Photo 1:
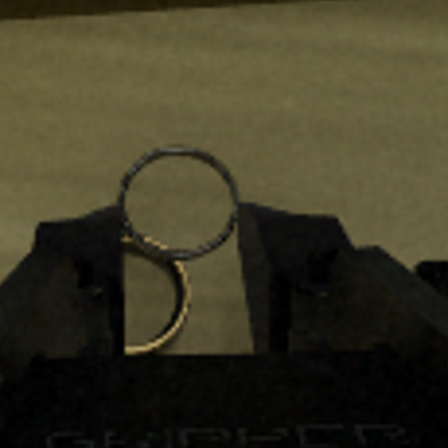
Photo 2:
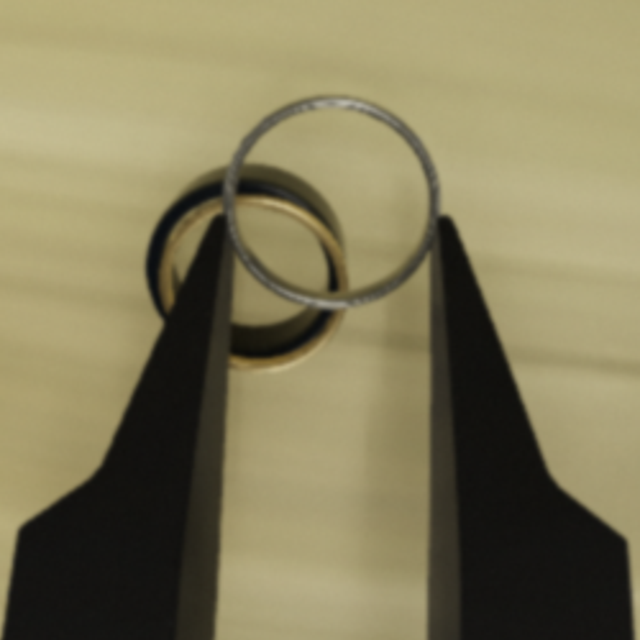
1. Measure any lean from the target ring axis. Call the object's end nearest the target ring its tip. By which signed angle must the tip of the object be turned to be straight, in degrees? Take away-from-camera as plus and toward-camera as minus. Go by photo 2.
-3.1°
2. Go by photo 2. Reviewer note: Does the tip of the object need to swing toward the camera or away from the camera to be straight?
The tip needs to swing 3.1° toward the camera.
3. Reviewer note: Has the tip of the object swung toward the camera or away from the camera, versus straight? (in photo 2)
The tip has swung 3.1° away from the camera.
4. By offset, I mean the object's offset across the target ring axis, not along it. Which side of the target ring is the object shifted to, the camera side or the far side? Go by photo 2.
The camera side, 14.4 mm.
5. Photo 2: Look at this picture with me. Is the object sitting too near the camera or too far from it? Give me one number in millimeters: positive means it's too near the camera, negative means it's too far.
+14.4 mm
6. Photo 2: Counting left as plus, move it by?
6.2 mm
